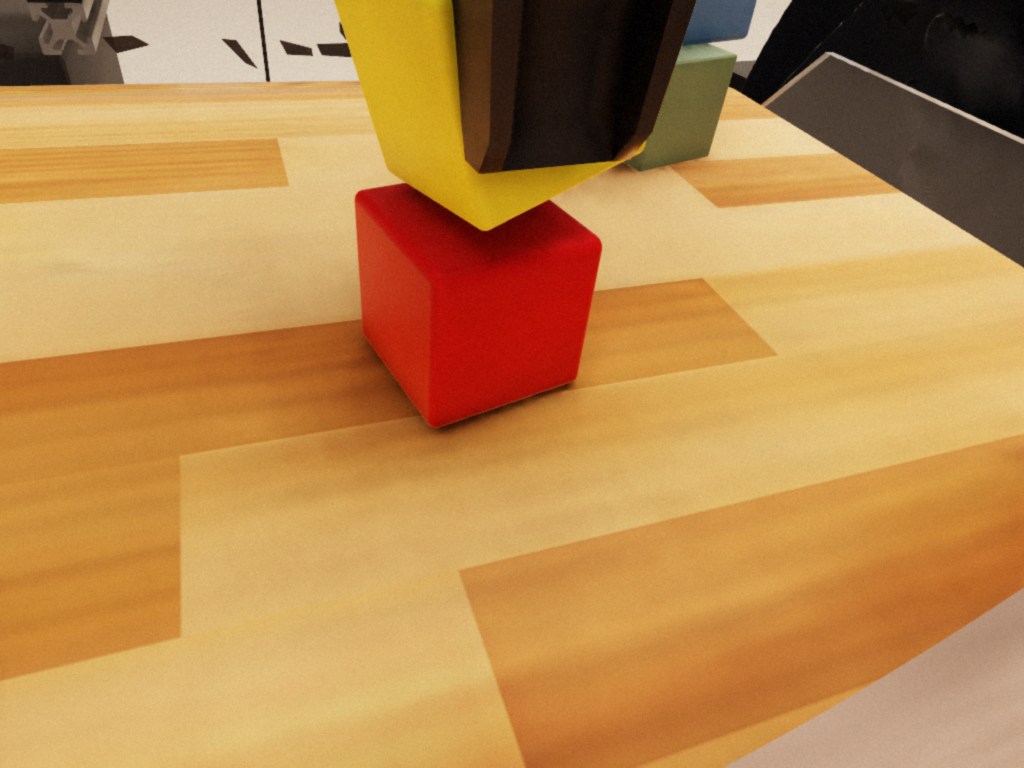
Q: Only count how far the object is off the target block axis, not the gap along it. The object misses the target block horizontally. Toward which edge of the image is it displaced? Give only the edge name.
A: right
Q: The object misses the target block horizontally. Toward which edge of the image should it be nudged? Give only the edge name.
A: left
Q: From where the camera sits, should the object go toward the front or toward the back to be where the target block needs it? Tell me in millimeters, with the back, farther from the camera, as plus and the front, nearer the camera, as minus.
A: -3.8 mm
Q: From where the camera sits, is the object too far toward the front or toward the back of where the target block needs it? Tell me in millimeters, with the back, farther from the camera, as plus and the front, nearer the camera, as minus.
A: +3.8 mm
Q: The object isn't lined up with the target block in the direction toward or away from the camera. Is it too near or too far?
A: Too far
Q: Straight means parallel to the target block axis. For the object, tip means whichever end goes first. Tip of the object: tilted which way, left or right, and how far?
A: 15° to the right
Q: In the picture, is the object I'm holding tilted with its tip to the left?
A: No
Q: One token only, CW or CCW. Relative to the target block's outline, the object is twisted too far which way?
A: CCW
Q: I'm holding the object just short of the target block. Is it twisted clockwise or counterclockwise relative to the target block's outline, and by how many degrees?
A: Counterclockwise, 3 degrees.
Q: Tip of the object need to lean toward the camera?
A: Yes
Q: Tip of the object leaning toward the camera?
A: No
